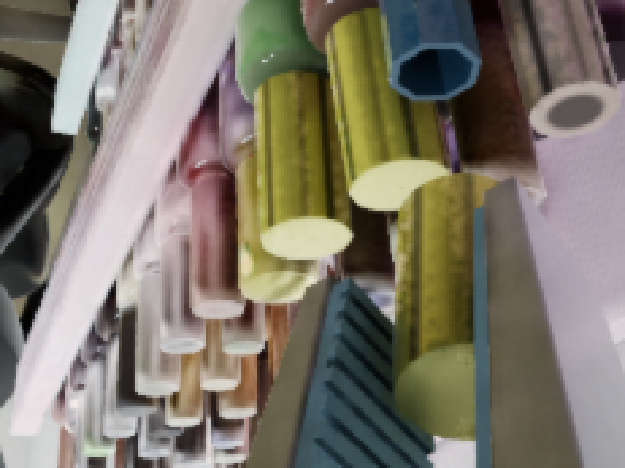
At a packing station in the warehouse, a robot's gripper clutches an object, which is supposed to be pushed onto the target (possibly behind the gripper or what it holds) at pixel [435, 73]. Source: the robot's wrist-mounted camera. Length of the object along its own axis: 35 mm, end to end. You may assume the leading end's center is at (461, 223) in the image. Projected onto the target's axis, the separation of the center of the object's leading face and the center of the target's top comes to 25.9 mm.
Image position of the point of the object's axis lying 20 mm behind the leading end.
(466, 312)

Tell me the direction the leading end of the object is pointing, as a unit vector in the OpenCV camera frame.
[-0.03, -0.63, 0.77]

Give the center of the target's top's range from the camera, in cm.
14.1 cm

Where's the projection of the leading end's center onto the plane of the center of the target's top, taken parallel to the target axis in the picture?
(439, 96)

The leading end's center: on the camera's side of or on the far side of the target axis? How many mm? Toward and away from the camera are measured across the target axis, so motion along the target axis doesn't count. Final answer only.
6.8 mm to the far side

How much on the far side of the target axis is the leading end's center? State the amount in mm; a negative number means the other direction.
6.8

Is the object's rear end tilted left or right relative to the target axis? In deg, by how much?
4° left

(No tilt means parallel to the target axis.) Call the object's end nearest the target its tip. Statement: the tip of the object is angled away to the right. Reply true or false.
true

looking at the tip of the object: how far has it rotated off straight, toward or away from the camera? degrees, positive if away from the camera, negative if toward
+22°
